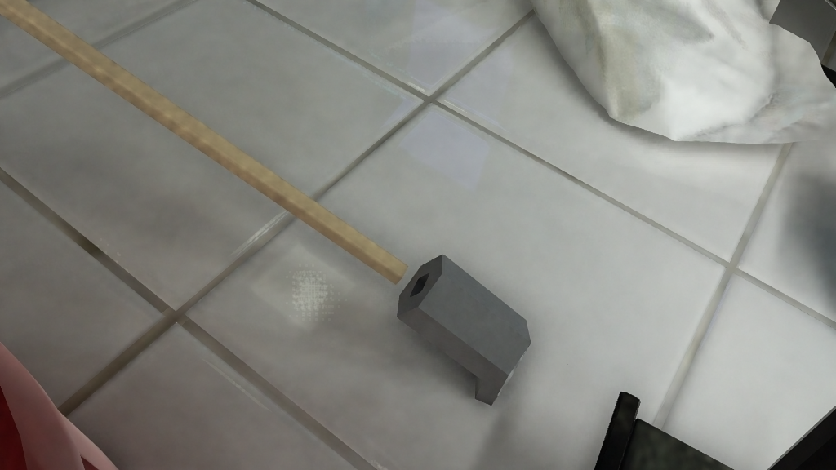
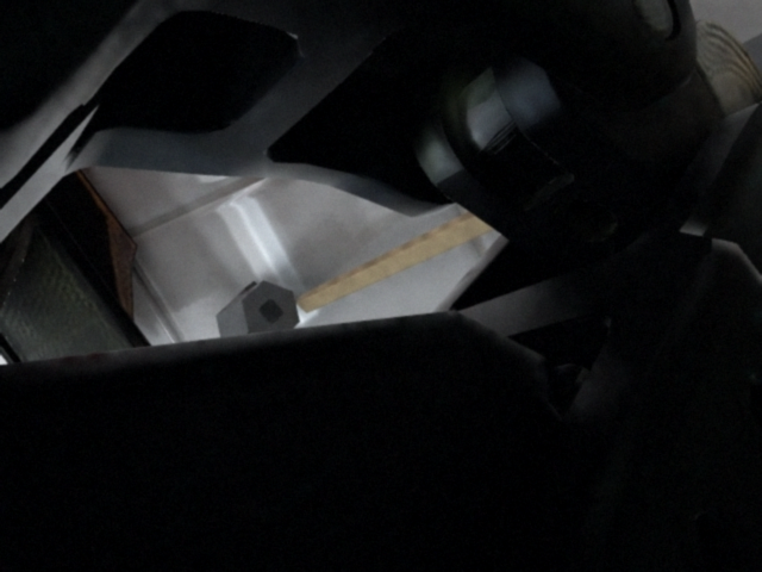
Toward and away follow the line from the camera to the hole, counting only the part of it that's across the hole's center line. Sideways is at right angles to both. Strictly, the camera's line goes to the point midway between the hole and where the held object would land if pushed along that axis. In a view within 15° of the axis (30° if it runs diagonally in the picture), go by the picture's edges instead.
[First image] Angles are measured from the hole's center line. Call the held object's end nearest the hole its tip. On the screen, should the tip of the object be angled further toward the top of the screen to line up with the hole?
No
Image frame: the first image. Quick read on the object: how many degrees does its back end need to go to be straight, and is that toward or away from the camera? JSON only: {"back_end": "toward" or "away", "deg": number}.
{"back_end": "toward", "deg": 9}
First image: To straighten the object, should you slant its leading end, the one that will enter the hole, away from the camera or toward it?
away
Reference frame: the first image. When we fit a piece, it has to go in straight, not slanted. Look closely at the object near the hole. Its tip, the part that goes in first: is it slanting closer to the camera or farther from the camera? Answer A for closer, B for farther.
A
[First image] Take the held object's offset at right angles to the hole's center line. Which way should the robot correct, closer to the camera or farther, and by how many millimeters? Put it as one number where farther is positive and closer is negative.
-9 mm
